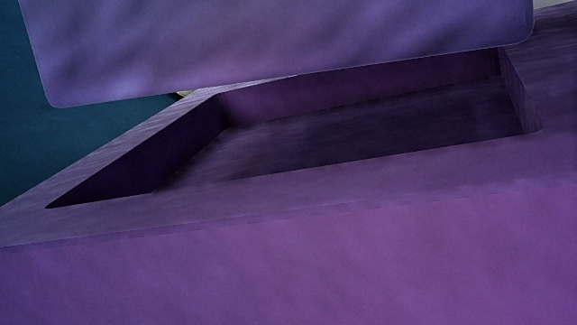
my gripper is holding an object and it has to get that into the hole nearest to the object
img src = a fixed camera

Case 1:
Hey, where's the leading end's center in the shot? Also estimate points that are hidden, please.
[314, 54]

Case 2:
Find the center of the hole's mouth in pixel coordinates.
[309, 104]

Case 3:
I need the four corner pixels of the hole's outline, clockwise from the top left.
[39, 210], [215, 93], [494, 30], [547, 130]

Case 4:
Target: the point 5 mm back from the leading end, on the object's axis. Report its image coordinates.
[310, 29]

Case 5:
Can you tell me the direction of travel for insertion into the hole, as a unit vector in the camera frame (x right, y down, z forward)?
[0.26, 0.91, 0.31]

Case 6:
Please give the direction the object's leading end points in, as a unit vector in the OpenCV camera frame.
[0.17, 0.95, 0.26]

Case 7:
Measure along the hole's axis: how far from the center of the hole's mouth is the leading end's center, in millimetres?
8.7 mm

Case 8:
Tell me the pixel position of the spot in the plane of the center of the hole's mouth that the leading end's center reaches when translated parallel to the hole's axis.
[324, 96]

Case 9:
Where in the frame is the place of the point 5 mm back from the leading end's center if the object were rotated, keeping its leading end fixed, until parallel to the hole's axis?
[307, 29]

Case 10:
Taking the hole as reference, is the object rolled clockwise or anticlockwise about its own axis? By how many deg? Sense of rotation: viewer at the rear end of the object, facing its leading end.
1.2 degrees clockwise

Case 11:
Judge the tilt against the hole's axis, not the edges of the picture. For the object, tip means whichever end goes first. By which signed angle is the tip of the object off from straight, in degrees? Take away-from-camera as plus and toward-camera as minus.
-3.4°

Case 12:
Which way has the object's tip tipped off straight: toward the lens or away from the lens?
Toward the lens, by 3.4°.

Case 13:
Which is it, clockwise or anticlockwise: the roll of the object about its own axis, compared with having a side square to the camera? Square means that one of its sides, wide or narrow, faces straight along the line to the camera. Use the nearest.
clockwise

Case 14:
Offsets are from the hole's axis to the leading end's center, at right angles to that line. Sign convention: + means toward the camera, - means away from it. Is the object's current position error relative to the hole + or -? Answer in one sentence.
The error is -.

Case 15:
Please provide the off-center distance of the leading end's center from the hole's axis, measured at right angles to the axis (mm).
4.5
